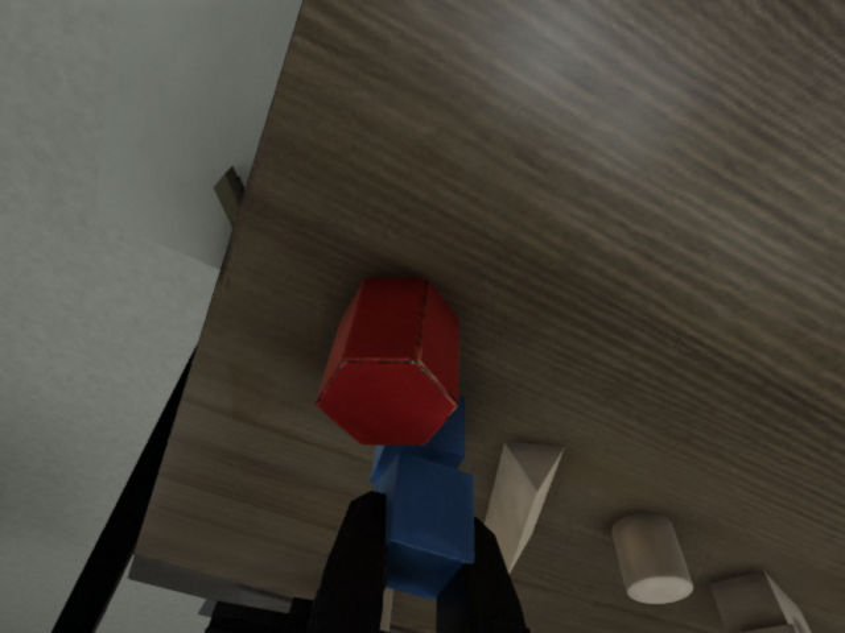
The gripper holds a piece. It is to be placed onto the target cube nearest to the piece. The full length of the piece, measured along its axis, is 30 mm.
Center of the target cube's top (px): (415, 469)
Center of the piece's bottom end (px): (420, 483)
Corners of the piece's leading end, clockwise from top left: (400, 449), (474, 474), (437, 513), (369, 492)
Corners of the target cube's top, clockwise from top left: (387, 437), (466, 455), (440, 498), (369, 482)
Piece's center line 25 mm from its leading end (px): (414, 556)
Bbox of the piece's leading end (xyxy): [369, 449, 474, 513]
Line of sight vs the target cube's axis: 56°
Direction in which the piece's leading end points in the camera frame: [0.07, -0.62, 0.78]
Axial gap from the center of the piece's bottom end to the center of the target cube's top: 0.0114 m
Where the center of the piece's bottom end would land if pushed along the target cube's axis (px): (422, 455)

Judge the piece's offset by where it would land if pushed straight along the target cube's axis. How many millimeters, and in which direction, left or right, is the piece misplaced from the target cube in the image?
2.1 mm, right

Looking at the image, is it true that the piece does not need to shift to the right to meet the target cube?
Yes

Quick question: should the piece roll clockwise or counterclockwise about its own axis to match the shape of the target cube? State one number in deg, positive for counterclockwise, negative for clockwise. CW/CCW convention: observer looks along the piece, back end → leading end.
8

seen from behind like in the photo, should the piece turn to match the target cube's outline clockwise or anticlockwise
anticlockwise

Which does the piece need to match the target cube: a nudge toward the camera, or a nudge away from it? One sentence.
It needs a nudge away from the camera.

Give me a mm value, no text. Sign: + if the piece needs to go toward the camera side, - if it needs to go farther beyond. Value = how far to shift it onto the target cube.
-9.0

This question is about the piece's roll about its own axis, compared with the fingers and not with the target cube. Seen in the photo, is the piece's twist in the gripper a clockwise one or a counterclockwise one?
It's a clockwise twist.

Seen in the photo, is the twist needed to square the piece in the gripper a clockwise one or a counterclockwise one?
It's a counterclockwise twist.

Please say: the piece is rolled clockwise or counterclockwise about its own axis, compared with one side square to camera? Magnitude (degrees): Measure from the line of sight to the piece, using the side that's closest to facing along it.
Clockwise, 22°
